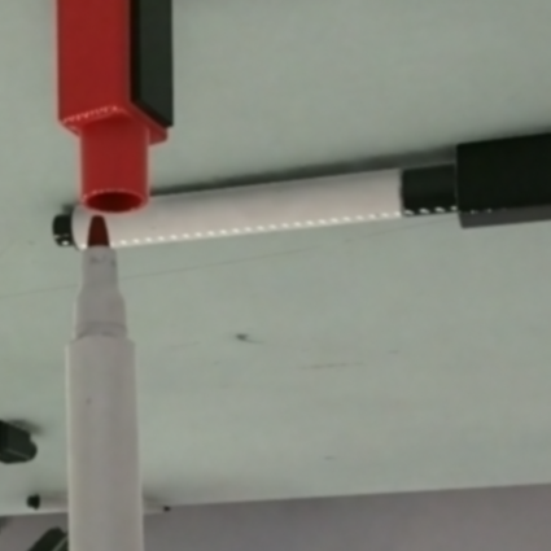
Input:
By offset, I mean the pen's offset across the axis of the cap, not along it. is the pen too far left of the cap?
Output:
yes

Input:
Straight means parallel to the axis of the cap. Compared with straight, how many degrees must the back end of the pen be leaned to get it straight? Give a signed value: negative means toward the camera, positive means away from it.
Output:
+5°

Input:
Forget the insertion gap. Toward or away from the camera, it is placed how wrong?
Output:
Too much toward the camera
